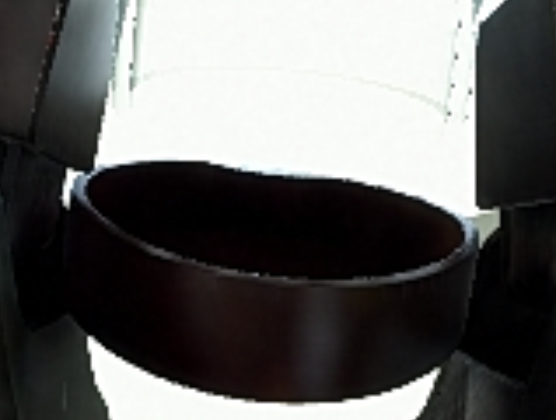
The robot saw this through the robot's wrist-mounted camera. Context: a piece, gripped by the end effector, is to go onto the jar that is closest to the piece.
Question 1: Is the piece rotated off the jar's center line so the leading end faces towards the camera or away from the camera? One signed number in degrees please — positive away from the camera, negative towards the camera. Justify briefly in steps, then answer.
Leading end at [276, 208]
10 mm back along its center line: [264, 286]
If it were straight, that would be at [268, 280]
The difference has a component of 7.6 px towards the camera
At about 4.48 px/mm, that's 7.6 / 4.48 = 1.7 mm
Its rear end leans asin(1.7 / 10) = 10° that way, so its leading end points away from the camera
Answer: 10
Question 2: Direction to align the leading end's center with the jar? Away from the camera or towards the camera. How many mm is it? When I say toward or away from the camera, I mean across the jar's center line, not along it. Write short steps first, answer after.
Leading end at [276, 208], jar at [288, 108]
Gap along the axis ≈ 11.1 mm
Pushed straight on, it lands at [285, 116]
Its miss has a component of 8.2 px towards the camera
Scale that way ≈ 2.72 px/mm
Offset = 8.2 / 2.72 = 3.0 mm
Answer: 3.0 mm away
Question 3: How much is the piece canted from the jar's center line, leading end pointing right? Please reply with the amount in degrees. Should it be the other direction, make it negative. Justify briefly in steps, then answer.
Leading end at [276, 208]
10 mm back along its center line: [264, 286]
If it were straight, that would be at [268, 280]
The difference has a component of 3.1 px left
At about 9.02 px/mm, that's 3.1 / 9.02 = 0.3 mm
Its rear end leans asin(0.3 / 10) = 2° that way, so its leading end points right
Answer: 2
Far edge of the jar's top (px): [292, 68]
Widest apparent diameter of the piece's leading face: 412 px
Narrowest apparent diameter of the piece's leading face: 116 px
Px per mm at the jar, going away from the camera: 2.6
